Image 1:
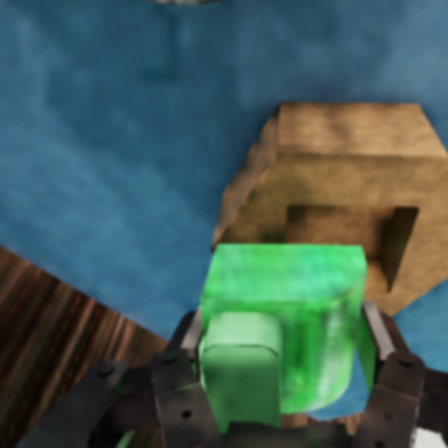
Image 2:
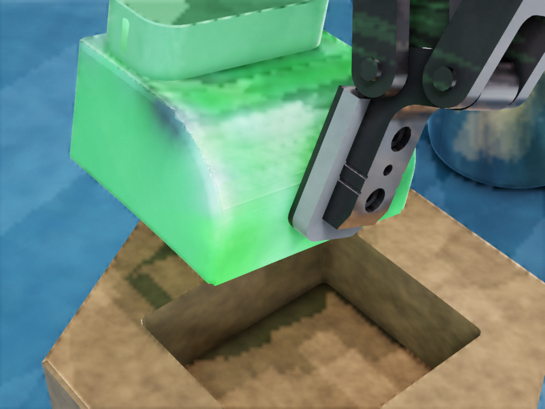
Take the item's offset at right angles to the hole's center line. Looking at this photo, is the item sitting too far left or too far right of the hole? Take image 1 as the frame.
It's sitting too far left.
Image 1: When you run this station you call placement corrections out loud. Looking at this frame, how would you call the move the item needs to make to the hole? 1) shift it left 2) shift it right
2
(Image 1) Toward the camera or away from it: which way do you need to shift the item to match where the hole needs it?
Away
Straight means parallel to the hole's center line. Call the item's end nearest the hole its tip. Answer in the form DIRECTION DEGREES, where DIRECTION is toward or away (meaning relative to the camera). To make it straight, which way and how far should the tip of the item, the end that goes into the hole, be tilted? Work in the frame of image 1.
toward 12
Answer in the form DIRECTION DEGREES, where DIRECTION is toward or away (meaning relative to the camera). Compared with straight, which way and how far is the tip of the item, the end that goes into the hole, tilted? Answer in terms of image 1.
away 12
